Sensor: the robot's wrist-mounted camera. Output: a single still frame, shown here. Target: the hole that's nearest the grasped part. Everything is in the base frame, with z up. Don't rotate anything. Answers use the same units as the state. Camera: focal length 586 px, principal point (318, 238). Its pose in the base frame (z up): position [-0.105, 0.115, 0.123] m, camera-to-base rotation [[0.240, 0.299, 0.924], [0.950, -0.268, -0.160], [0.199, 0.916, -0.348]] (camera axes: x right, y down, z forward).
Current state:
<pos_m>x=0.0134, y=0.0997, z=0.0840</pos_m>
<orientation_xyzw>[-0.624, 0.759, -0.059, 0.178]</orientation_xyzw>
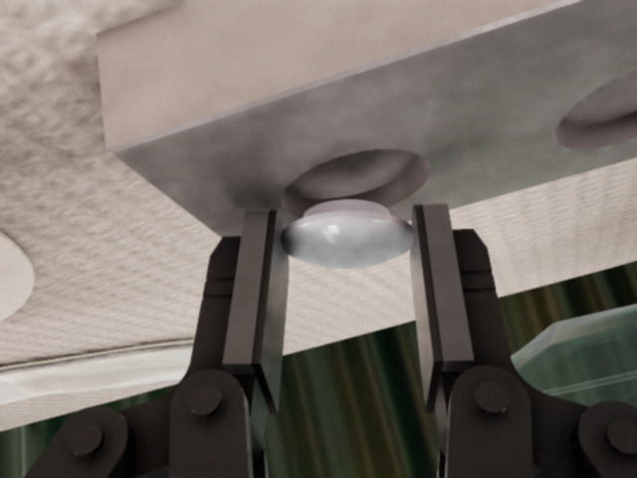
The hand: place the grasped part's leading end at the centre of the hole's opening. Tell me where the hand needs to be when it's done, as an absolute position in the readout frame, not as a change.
x=0.0176, y=0.1029, z=0.0761
